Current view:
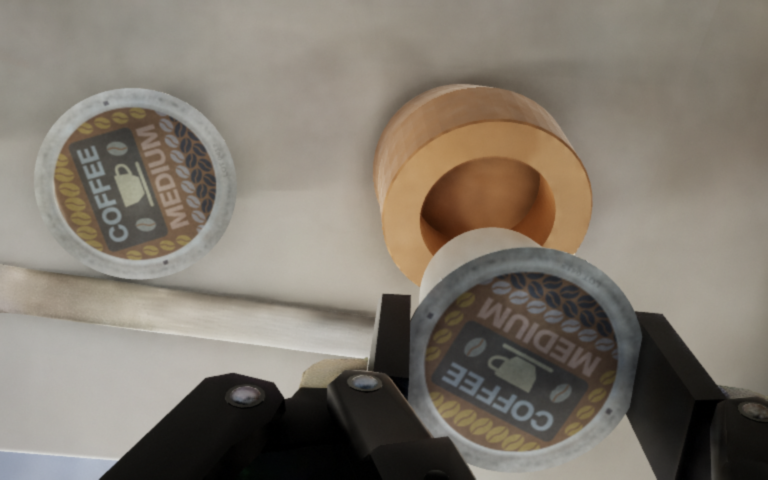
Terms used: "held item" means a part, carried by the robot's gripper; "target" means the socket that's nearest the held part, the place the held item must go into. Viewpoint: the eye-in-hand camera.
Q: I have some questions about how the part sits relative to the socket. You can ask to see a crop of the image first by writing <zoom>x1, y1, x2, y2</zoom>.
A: <zoom>250, 20, 690, 460</zoom>
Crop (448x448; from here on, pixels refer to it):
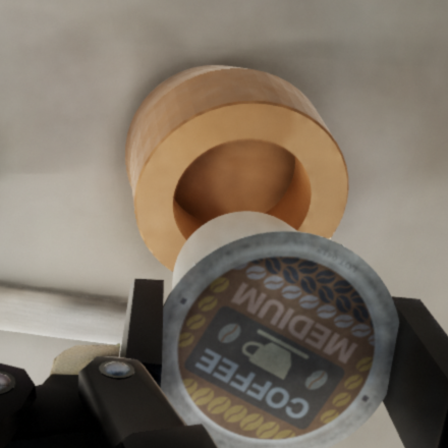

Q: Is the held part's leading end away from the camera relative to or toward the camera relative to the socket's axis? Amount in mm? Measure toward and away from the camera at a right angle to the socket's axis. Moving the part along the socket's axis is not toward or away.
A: 1 mm away

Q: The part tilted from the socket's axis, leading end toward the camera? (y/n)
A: No

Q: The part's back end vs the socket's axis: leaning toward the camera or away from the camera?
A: Toward

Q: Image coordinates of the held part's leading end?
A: (243, 278)

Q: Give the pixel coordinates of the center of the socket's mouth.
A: (242, 202)

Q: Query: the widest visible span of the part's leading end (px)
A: 142

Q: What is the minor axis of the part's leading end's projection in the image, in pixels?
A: 132

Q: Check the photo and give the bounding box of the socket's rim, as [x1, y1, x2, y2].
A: [173, 139, 311, 259]

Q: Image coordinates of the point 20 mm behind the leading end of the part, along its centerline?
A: (256, 306)

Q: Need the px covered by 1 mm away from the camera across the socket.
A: 2.9

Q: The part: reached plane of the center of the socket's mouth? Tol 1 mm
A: No

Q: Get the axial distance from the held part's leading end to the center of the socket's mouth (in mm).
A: 35

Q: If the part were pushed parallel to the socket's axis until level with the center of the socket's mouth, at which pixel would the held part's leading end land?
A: (222, 209)
